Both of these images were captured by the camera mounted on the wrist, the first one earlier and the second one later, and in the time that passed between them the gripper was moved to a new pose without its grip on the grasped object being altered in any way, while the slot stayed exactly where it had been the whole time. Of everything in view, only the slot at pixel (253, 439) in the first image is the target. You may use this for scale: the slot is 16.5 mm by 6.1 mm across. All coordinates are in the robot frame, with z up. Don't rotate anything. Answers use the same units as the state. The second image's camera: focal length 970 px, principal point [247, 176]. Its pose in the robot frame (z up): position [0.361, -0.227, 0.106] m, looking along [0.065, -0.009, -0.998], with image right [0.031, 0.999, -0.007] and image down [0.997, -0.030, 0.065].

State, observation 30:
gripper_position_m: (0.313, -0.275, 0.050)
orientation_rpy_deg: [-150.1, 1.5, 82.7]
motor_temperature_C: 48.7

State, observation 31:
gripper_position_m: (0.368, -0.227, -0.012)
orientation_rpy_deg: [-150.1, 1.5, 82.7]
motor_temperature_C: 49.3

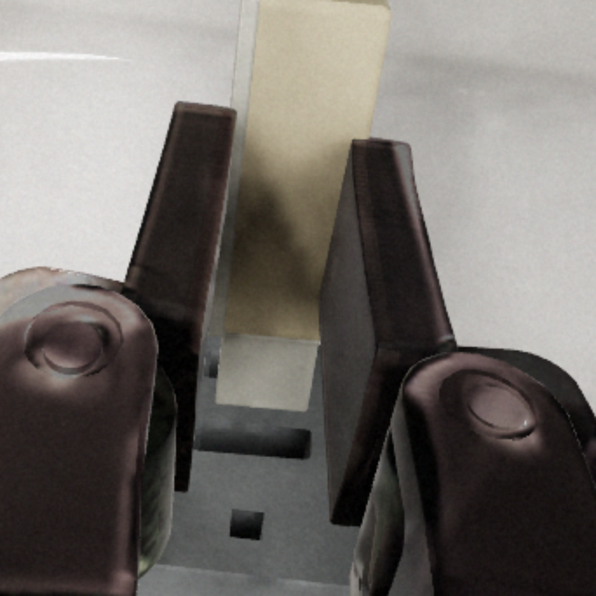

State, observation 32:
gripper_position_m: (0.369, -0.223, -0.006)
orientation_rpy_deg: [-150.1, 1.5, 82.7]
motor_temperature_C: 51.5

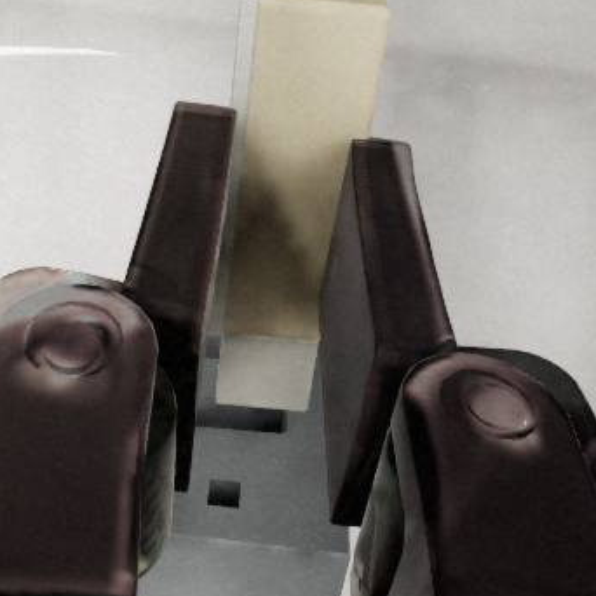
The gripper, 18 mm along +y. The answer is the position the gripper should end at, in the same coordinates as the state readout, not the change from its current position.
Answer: (0.369, -0.205, -0.006)

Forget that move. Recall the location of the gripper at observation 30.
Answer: (0.313, -0.275, 0.050)
